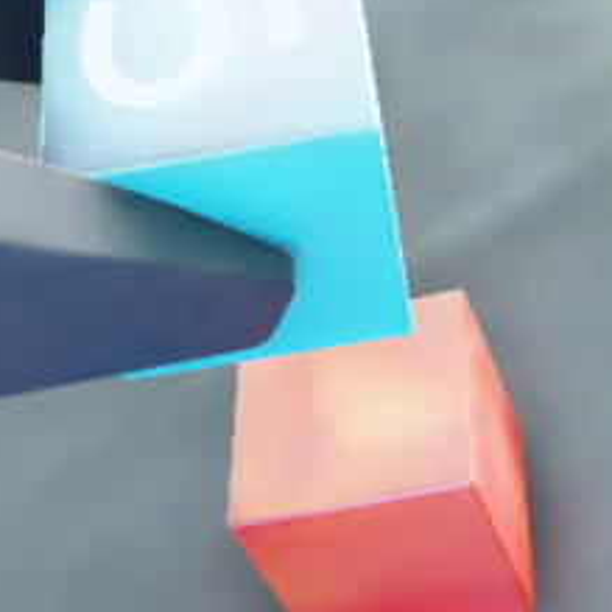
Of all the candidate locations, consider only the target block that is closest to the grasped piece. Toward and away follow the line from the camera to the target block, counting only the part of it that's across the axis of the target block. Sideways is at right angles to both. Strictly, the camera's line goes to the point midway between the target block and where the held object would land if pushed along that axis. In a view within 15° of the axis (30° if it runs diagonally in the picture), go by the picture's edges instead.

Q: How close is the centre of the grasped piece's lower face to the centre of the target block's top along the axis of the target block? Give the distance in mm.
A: 30 mm

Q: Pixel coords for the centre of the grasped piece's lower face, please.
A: [257, 249]

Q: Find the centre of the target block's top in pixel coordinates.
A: [347, 403]

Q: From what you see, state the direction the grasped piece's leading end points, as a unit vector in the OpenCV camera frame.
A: [0.16, 0.60, 0.79]

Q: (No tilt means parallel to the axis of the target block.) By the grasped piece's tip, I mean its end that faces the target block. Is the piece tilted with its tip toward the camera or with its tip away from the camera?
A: It's tilted 7° with its tip away from the camera.

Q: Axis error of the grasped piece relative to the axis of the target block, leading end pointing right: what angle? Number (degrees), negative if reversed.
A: -9

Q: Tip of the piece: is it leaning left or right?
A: Left.

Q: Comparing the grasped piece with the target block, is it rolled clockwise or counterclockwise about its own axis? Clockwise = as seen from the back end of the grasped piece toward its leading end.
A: Counterclockwise

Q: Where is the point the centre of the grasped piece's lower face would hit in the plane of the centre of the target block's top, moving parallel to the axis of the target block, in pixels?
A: [346, 414]

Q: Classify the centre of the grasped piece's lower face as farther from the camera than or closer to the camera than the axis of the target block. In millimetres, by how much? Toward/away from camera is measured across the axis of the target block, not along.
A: 2 mm closer

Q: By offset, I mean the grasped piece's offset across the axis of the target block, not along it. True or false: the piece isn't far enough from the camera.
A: True

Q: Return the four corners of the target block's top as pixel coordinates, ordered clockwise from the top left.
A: [238, 332], [464, 284], [475, 484], [224, 528]

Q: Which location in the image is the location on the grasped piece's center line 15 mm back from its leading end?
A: [231, 151]

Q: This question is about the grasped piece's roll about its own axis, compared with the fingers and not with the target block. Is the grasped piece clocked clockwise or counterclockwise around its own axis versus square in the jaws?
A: Counterclockwise

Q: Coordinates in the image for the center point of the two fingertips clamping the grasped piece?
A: [293, 161]

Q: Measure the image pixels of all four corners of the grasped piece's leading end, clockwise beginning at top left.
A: [119, 172], [381, 127], [414, 337], [121, 384]

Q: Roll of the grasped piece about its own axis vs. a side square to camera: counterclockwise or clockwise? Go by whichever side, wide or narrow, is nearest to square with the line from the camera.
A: Clockwise

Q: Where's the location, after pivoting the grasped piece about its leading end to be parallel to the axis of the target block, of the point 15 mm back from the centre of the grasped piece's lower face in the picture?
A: [204, 150]
